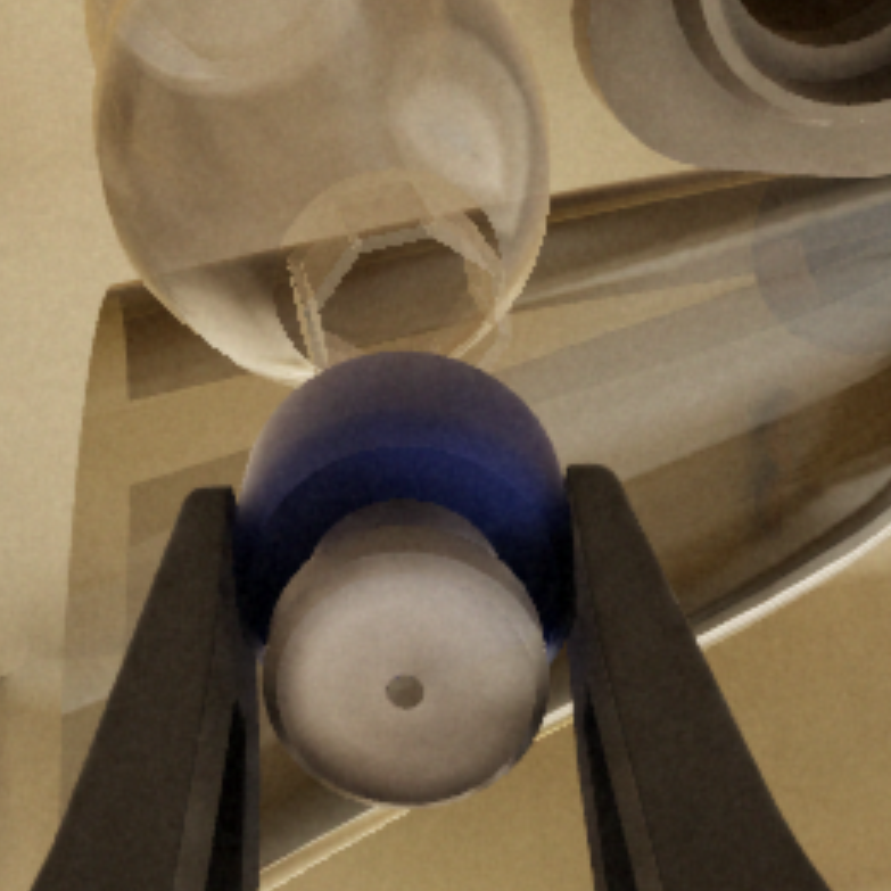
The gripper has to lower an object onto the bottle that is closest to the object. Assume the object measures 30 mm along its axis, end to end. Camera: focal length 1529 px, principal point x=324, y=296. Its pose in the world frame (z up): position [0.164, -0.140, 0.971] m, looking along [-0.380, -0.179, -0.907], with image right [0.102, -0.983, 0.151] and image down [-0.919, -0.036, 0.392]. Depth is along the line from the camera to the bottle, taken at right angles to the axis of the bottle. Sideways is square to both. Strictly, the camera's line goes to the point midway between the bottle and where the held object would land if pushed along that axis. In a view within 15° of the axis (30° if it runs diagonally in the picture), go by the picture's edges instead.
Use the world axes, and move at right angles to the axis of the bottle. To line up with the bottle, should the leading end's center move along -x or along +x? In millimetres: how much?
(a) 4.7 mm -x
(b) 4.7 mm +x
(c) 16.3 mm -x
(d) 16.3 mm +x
b
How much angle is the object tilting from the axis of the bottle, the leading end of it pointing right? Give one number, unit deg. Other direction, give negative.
7
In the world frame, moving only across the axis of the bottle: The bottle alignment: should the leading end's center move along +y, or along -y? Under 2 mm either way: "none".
-y
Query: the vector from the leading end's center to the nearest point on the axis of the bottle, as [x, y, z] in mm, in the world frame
[4.7, -5.5, 0.0]
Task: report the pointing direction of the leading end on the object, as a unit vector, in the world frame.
[-0.12, -0.21, -0.97]
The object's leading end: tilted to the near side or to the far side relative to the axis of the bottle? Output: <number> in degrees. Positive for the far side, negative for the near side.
12
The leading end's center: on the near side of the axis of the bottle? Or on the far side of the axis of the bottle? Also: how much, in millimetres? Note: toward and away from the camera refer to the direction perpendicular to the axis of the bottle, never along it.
1.6 mm to the far side
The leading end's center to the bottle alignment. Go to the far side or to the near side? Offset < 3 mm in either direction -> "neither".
neither
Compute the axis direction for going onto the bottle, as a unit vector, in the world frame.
[0.00, 0.00, -1.00]
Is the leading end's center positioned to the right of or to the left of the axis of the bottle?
Left
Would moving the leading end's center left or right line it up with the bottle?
Right
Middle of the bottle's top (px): x=410, y=324
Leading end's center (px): x=402, y=503
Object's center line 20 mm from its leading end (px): x=404, y=617
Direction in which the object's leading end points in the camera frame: [0.04, -0.27, 0.96]
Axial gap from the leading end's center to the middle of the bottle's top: 26.1 mm
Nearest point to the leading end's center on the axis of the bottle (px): x=474, y=454
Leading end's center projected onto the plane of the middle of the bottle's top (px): x=350, y=366
